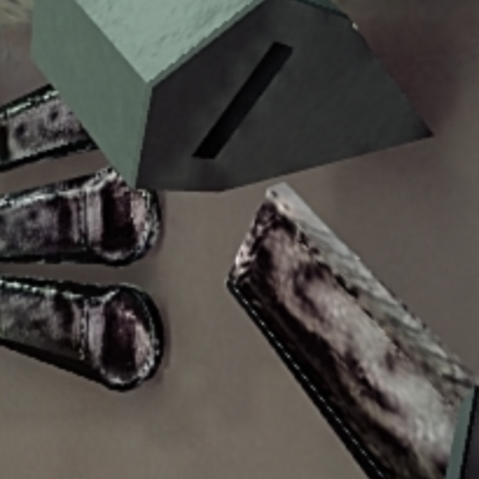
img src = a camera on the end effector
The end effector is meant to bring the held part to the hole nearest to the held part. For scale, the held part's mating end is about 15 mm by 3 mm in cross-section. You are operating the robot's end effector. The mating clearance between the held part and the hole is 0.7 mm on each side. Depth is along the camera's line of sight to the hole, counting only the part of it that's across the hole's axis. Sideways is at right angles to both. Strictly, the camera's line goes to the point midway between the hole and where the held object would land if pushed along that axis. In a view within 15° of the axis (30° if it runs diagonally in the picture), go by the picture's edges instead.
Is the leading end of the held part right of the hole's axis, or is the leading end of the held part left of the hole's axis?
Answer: Left
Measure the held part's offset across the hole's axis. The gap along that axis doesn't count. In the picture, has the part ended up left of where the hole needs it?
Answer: Yes
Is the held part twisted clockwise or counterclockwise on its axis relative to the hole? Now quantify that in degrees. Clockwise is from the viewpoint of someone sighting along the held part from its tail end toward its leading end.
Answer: 22° counterclockwise
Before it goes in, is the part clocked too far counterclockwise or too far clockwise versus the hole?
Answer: counterclockwise
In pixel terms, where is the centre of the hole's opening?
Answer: [243, 102]
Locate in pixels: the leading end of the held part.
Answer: [253, 234]
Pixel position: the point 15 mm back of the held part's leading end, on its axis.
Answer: [351, 349]
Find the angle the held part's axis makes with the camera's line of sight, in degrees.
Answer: 67
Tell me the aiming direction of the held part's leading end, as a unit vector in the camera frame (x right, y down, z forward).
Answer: [-0.56, -0.60, 0.57]
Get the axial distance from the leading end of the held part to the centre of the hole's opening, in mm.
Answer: 13
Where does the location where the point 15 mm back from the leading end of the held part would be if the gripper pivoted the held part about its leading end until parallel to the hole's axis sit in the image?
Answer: [350, 350]
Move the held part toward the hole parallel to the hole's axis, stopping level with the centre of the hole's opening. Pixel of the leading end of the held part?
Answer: [184, 152]
